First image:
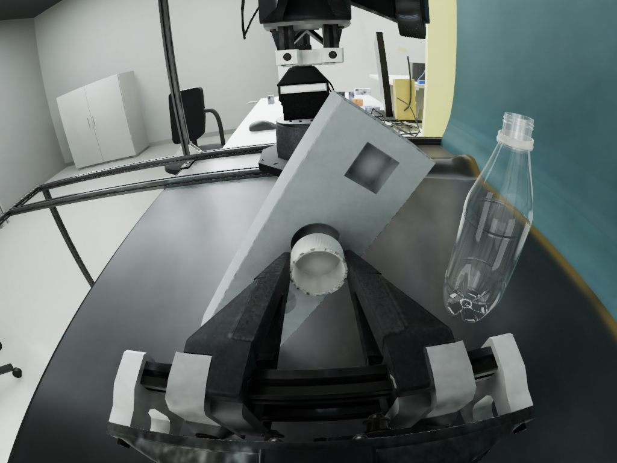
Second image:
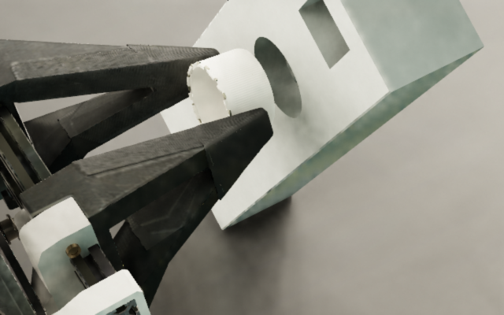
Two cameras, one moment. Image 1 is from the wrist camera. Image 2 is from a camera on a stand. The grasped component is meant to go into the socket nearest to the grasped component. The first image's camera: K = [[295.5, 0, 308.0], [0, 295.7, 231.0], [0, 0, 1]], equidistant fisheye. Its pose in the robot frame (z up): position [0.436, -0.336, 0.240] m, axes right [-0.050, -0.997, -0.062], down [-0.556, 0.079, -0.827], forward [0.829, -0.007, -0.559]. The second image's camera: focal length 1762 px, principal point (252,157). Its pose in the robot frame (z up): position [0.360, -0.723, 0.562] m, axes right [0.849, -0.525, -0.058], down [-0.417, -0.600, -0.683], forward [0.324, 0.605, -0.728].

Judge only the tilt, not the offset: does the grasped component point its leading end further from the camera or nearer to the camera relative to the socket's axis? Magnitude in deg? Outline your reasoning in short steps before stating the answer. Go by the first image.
Leading end at (317,254)
10 mm back along its center line: (317,264)
If it were straight, that would be at (318,266)
The difference has a component of 1.4 px nearer to the camera
At about 1.4 px/mm, that's 1.4 / 1.4 = 1.0 mm
Its rear end leans asin(1.0 / 10) = 6° that way, so its leading end points further from the camera
Final answer: Further, 6°

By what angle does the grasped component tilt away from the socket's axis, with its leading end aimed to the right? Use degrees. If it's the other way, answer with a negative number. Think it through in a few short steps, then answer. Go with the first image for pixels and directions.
Leading end at (317,254)
10 mm back along its center line: (317,264)
If it were straight, that would be at (318,266)
The difference has a component of 0.2 px to the left
At about 1.85 px/mm, that's 0.2 / 1.85 = 0.1 mm
Its rear end leans asin(0.1 / 10) = 1° that way, so its leading end points to the right
Final answer: +1

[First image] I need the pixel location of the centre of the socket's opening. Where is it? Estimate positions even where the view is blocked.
(316,245)

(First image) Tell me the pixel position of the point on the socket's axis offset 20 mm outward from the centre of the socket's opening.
(319,267)

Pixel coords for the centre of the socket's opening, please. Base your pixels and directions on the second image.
(277,77)

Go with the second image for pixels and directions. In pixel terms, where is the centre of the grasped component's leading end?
(254,87)

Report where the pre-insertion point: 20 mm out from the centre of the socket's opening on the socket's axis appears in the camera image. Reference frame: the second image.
(228,101)

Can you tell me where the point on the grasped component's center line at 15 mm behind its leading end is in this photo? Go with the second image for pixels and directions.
(216,101)

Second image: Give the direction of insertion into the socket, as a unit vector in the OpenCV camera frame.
[0.85, -0.42, 0.32]

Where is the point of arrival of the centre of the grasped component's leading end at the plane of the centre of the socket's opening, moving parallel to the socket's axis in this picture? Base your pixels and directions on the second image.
(277,77)

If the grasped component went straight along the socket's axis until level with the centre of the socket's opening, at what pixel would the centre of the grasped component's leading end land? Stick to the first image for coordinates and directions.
(315,245)

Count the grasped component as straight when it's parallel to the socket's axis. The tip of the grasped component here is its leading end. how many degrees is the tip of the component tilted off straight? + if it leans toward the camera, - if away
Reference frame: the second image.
-4°

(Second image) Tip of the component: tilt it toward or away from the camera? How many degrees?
Toward, 4°
